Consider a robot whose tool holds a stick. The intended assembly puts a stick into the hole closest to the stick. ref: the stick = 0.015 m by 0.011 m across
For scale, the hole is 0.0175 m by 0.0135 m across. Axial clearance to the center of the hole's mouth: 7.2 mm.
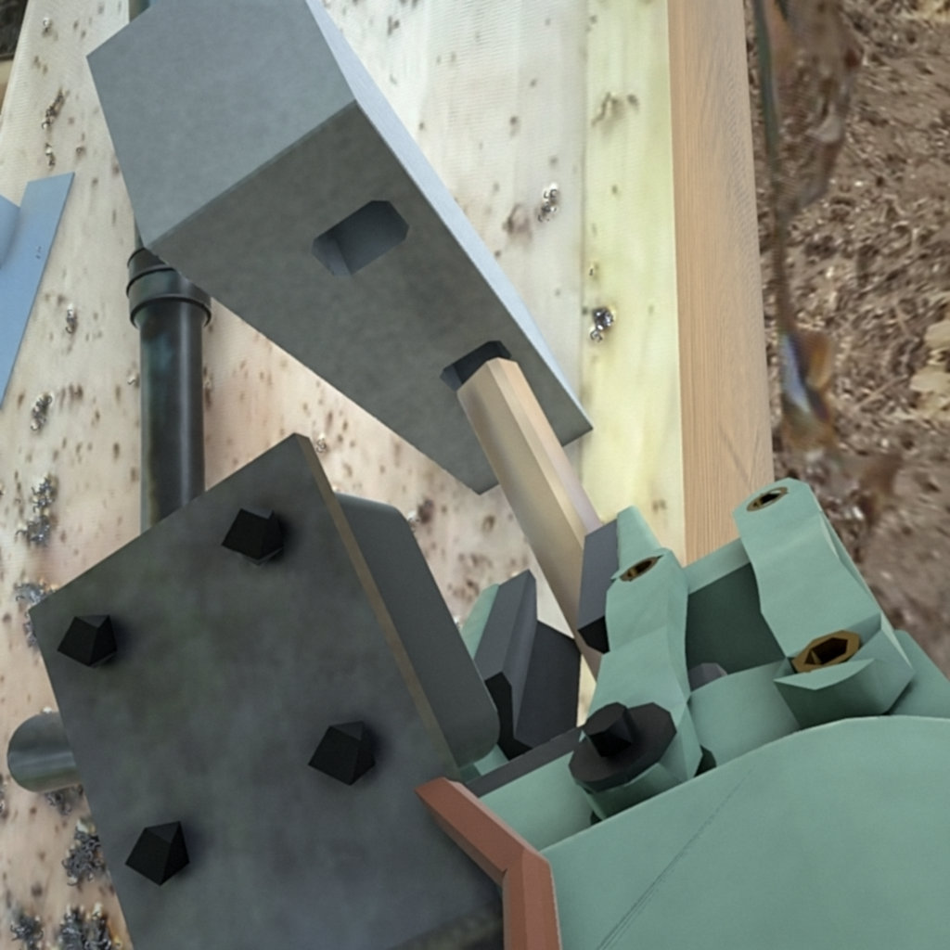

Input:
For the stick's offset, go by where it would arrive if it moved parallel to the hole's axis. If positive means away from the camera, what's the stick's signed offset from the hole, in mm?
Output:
-3.7 mm
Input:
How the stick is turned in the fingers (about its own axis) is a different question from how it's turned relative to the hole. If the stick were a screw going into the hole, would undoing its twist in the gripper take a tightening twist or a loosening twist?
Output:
It would take a tightening twist of 20 degrees.
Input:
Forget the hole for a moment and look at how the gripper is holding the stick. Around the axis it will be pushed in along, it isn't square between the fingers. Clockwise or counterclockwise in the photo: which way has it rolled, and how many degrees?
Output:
counterclockwise, 20 degrees
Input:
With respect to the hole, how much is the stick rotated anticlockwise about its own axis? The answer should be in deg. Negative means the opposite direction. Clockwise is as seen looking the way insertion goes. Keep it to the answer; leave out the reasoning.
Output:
23
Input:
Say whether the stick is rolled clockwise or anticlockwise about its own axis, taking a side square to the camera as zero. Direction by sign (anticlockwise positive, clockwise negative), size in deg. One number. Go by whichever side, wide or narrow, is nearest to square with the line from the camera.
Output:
32
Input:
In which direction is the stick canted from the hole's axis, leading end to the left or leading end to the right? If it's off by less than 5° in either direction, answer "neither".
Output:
neither
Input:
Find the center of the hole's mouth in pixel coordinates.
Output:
(475, 366)
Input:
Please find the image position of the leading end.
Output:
(486, 380)
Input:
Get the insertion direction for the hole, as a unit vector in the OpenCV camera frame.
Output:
[-0.38, -0.82, 0.43]
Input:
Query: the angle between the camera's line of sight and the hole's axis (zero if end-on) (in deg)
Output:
58
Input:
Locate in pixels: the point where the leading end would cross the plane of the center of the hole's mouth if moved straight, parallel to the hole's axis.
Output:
(475, 357)
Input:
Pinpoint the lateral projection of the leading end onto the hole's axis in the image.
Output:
(487, 388)
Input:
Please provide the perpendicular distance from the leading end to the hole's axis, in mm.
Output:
3.8
